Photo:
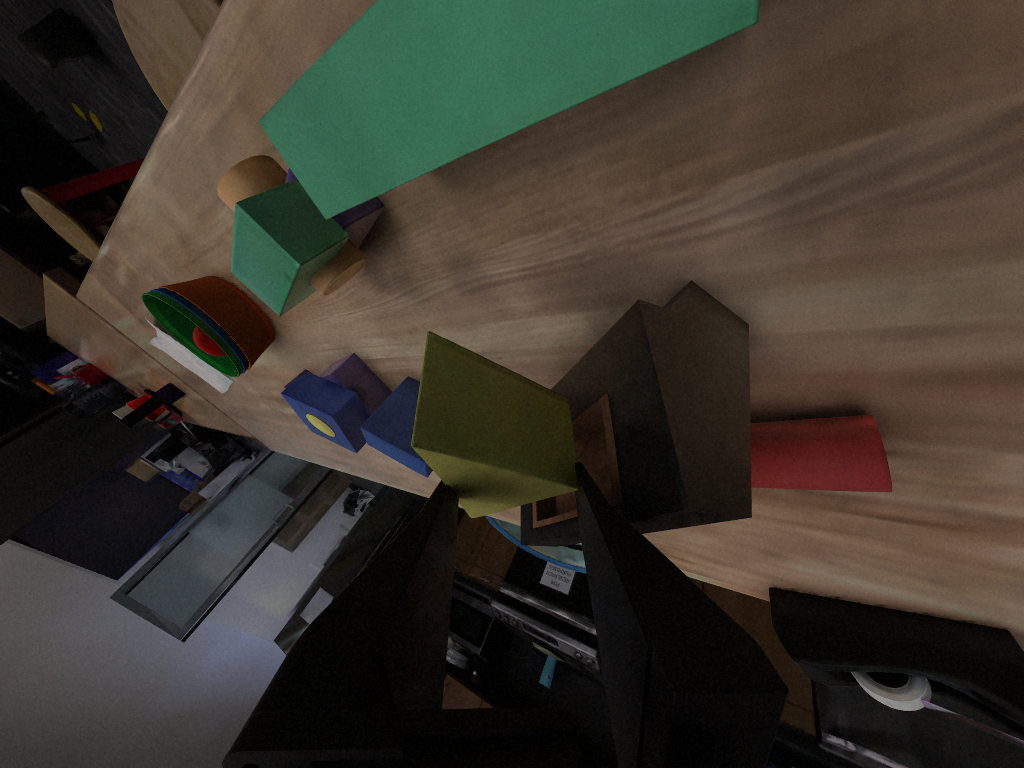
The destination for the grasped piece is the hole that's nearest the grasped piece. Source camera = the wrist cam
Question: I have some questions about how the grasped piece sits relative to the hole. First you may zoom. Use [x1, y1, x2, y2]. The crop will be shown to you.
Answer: [300, 230, 760, 690]
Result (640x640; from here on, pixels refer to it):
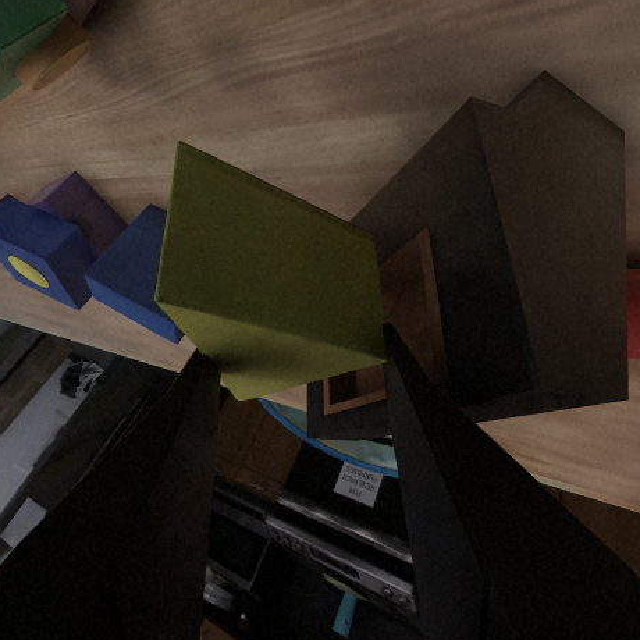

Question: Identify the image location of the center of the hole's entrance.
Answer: [368, 333]

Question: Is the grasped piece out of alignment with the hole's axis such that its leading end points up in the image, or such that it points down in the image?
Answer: Down

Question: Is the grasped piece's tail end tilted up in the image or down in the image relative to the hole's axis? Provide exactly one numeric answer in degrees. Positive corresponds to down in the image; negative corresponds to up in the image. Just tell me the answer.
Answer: -5

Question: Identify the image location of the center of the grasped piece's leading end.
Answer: [303, 325]

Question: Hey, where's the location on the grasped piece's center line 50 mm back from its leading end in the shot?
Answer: [175, 292]

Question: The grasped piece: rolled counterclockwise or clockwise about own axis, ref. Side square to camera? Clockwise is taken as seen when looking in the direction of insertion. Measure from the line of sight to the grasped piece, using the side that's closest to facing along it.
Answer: Counterclockwise

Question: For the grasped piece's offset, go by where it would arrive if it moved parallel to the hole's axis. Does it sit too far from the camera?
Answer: No.

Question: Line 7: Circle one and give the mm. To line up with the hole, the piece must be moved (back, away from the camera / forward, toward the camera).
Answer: Back, away from the camera, 3.3 mm

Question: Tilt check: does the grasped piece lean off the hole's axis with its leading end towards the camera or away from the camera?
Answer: Away

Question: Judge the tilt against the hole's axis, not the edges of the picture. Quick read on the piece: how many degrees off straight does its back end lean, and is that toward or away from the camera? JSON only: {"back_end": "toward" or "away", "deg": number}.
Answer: {"back_end": "toward", "deg": 20}

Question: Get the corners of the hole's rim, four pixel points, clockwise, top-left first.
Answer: [327, 310], [419, 243], [436, 372], [329, 406]

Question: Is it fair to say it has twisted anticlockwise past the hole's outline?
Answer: Yes

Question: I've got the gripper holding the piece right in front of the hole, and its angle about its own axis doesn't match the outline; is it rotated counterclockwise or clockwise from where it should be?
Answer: It's rotated 3° counterclockwise from where it should be.

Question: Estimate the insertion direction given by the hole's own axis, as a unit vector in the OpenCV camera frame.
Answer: [0.94, 0.19, 0.29]

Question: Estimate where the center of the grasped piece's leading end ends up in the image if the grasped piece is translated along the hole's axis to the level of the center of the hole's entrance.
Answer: [373, 334]

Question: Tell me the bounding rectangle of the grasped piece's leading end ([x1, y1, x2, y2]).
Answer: [240, 235, 394, 402]

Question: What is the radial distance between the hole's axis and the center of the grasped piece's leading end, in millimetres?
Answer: 3.3 mm
